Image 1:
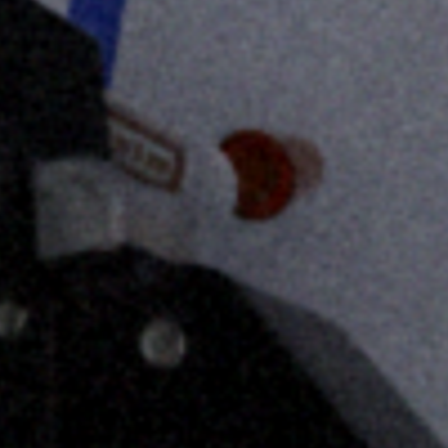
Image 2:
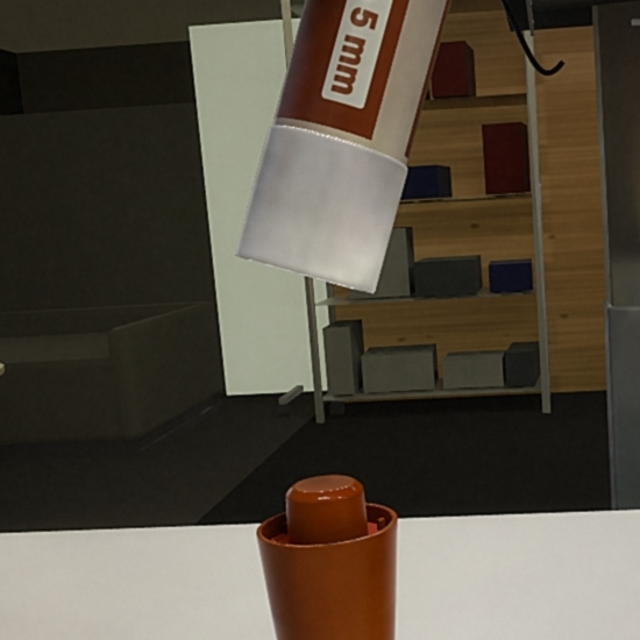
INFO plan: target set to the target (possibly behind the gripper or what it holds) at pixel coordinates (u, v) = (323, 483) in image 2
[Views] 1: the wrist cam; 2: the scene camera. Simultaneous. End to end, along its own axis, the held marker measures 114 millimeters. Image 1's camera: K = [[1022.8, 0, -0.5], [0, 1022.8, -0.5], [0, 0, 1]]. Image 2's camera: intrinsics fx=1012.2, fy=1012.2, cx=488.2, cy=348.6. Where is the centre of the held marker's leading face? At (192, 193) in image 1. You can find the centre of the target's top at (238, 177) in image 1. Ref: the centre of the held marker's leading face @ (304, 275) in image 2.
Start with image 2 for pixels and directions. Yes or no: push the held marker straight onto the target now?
No. Tilt the held marker's rear end 20 deg left and 3 deg toward the camera, pivoting on its leading end. Shift the held marker 4 mm away from the camera. Then guide it straight on.

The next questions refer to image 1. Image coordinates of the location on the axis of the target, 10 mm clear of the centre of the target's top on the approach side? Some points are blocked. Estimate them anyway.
(216, 182)

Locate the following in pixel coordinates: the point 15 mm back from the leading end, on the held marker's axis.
(147, 170)

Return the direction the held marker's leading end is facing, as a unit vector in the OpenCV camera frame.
[0.63, 0.38, 0.68]

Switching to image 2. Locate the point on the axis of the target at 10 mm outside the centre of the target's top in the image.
(317, 410)

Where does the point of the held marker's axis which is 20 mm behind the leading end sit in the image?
(346, 122)

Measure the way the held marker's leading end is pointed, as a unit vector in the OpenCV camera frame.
[-0.27, 0.96, 0.02]

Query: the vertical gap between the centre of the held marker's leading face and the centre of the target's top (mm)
28

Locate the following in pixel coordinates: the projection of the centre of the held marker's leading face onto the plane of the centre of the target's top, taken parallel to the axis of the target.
(323, 491)

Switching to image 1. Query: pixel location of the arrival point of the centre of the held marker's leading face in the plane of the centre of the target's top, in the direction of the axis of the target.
(258, 179)

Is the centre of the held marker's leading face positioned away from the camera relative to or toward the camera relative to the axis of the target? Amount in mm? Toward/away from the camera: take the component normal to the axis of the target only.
4 mm toward

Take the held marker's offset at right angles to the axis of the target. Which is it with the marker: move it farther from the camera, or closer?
Move it farther from the camera, 4 mm.
